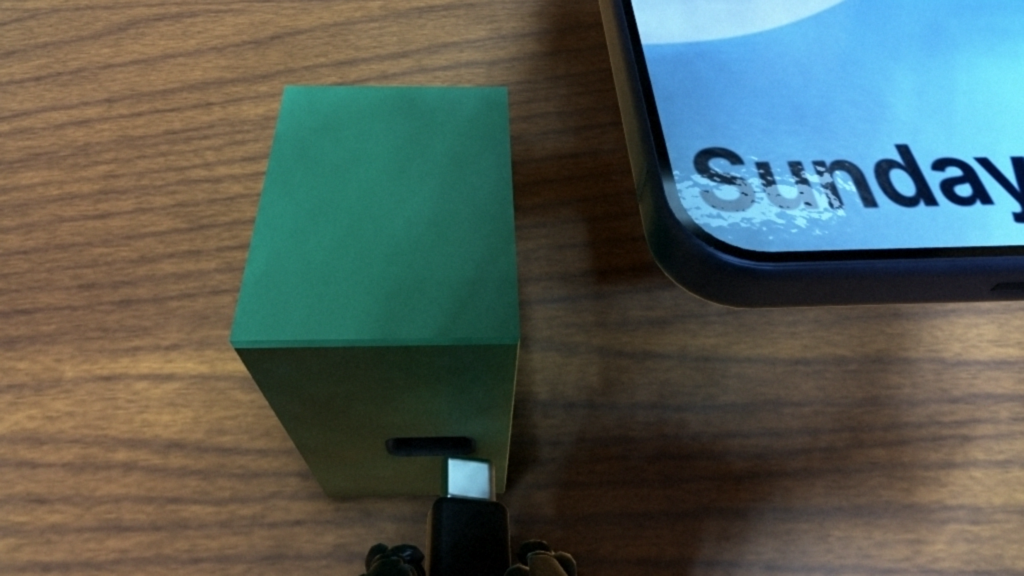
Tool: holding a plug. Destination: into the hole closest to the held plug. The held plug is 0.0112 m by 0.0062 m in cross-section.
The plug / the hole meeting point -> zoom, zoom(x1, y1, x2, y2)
zoom(350, 326, 600, 576)
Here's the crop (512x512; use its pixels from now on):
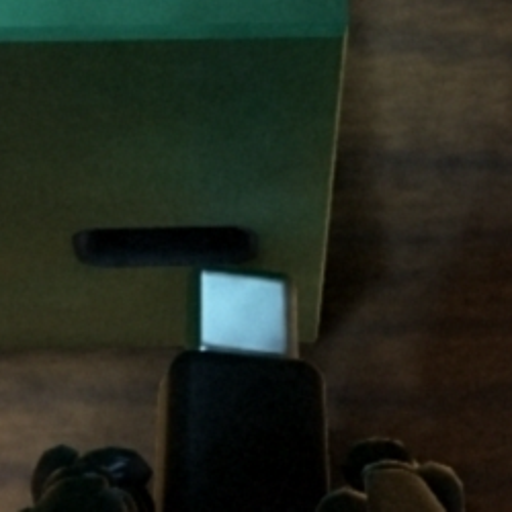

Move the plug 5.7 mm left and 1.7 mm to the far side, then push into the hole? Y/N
No. Tilt the plug's tail end 10 degrees to the far side, pivoting on its leading end. Roll it 15 degrees counterclockwise, as seen from its tail end. Then make that move, and slide it straight in.

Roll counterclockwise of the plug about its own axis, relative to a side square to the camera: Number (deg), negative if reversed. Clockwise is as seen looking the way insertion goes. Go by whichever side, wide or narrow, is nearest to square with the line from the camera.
-14
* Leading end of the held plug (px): (241, 270)
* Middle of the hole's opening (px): (166, 247)
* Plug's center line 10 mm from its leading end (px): (241, 399)
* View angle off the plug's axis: 60 degrees
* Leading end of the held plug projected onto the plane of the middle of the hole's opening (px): (241, 238)
